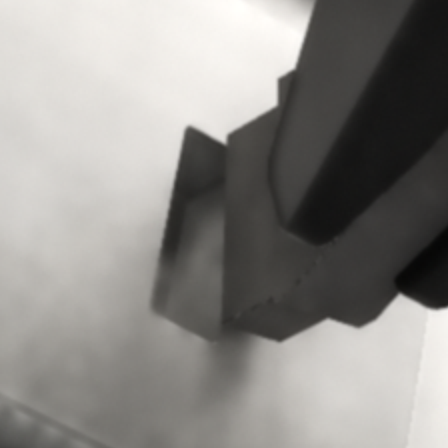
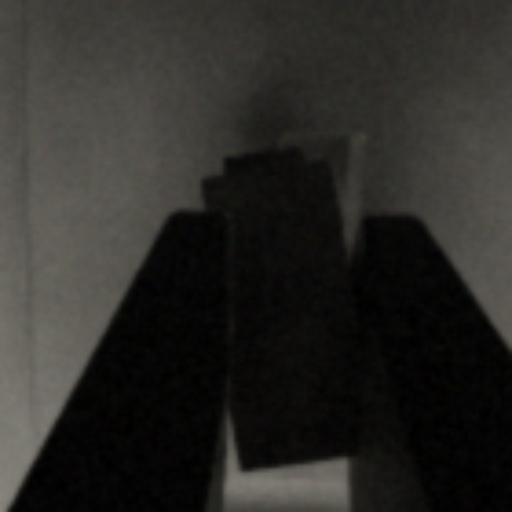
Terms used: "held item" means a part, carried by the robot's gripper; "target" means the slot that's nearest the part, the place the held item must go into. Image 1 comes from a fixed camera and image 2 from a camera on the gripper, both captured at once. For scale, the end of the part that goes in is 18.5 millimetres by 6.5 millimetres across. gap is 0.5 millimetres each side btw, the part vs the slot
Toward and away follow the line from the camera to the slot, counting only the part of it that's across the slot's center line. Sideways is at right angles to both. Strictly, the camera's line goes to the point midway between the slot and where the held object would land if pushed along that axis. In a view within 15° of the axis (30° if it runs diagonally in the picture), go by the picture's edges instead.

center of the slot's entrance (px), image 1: [202, 233]
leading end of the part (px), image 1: [253, 237]
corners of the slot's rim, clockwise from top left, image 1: [187, 123], [253, 160], [218, 345], [149, 309]
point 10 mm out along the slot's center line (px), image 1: [269, 195]
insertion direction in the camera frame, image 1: [-0.60, 0.30, 0.74]
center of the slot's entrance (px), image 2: [316, 241]
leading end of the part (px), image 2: [276, 254]
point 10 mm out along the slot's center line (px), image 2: [327, 286]
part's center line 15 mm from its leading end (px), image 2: [287, 329]
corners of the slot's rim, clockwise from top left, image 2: [279, 132], [367, 135], [350, 341], [267, 340]
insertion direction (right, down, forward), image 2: [-0.03, -0.30, 0.95]
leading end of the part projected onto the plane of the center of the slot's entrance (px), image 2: [275, 243]
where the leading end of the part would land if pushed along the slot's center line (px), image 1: [235, 248]

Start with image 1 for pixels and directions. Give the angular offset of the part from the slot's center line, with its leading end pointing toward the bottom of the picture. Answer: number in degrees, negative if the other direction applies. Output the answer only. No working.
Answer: -1

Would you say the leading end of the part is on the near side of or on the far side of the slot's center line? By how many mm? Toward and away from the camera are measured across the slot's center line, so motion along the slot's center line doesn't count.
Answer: 2.6 mm to the far side

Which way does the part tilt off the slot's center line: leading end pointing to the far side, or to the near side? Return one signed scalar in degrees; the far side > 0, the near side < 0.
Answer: 1

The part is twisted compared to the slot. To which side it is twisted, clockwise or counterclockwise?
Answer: Counterclockwise

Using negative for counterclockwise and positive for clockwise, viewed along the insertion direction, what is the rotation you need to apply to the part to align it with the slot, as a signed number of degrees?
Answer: +10°
